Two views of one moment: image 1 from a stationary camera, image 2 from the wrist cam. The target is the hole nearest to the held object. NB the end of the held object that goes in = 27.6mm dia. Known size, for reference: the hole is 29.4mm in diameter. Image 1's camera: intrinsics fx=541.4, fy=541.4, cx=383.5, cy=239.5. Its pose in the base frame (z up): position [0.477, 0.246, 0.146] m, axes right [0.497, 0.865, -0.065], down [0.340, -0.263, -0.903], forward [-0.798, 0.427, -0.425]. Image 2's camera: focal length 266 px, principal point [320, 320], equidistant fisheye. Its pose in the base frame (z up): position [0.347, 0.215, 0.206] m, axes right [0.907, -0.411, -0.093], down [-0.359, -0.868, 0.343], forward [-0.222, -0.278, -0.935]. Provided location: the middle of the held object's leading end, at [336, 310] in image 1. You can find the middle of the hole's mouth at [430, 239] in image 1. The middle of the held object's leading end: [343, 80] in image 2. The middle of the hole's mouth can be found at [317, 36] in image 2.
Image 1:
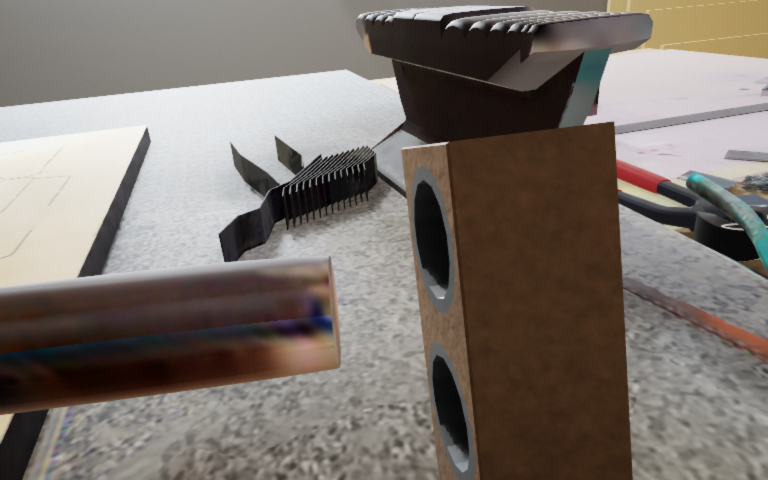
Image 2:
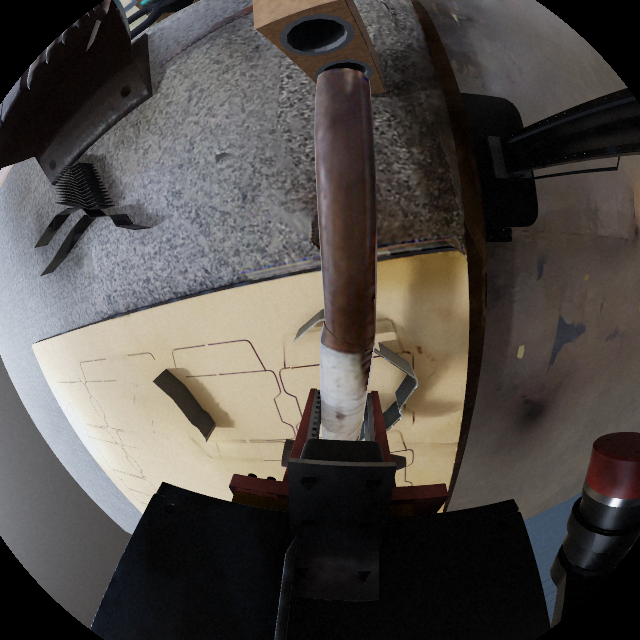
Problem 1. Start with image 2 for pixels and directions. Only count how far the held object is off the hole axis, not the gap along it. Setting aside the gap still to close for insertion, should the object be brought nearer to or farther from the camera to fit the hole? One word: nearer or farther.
nearer
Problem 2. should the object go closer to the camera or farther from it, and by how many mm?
closer to the camera, 10.1 mm
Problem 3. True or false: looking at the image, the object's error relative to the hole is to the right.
True
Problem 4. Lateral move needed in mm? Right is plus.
-8.5 mm
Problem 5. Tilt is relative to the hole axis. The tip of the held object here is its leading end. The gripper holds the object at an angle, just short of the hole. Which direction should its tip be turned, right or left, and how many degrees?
Left, 6 degrees
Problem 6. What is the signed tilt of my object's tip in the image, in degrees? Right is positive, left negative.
6°
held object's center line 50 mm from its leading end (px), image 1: [111, 335]
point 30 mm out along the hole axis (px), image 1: [306, 259]
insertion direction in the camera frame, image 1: [0.97, -0.15, 0.17]
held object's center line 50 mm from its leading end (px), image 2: [345, 169]
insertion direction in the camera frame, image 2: [-0.12, -0.94, -0.33]
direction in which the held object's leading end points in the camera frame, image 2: [-0.01, -0.94, -0.34]
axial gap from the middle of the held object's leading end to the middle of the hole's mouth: 25.2 mm
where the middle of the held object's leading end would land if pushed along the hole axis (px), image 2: [336, 45]
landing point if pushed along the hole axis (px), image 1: [442, 292]
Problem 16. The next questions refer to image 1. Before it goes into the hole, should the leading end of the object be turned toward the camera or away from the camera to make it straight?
away
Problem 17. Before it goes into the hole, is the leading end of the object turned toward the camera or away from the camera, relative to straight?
toward
